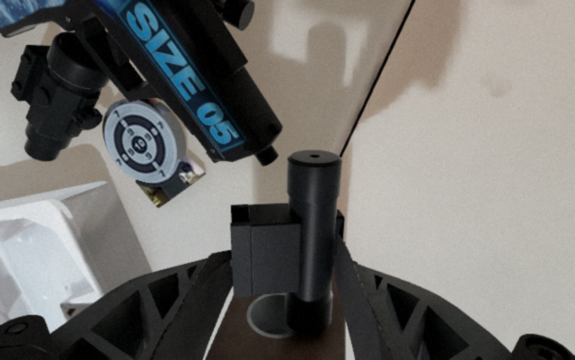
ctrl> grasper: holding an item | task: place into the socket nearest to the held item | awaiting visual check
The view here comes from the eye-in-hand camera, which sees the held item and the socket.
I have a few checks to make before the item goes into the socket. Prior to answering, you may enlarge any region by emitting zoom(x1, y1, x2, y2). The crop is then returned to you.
zoom(200, 130, 430, 360)
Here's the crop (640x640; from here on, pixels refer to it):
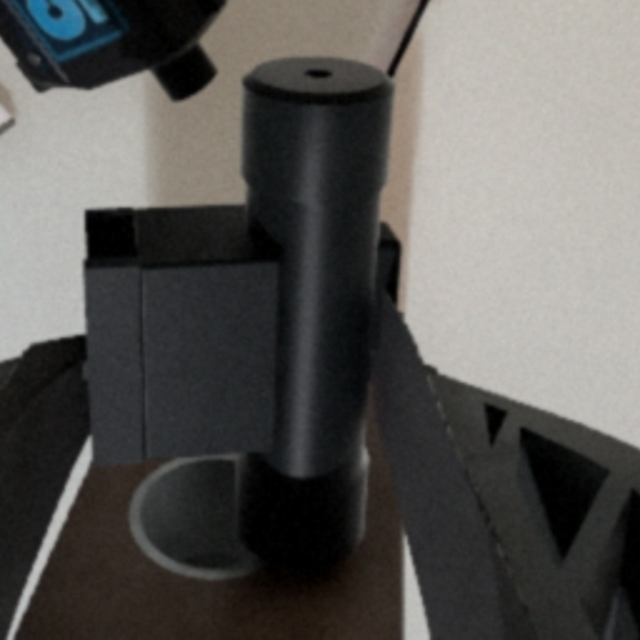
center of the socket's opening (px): (215, 510)
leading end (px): (299, 527)
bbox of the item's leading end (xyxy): [235, 484, 363, 576]
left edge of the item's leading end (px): (235, 525)
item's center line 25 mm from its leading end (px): (305, 369)
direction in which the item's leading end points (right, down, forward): [-0.01, 0.94, 0.34]
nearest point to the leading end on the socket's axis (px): (216, 502)
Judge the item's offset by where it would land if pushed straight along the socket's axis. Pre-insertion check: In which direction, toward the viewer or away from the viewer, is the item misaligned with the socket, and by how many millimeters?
Toward the viewer, 4.1 mm
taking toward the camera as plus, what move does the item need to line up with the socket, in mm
-4.1 mm
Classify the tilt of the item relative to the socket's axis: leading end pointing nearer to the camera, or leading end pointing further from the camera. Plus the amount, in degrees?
nearer, 2°
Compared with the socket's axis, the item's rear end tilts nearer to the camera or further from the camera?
further
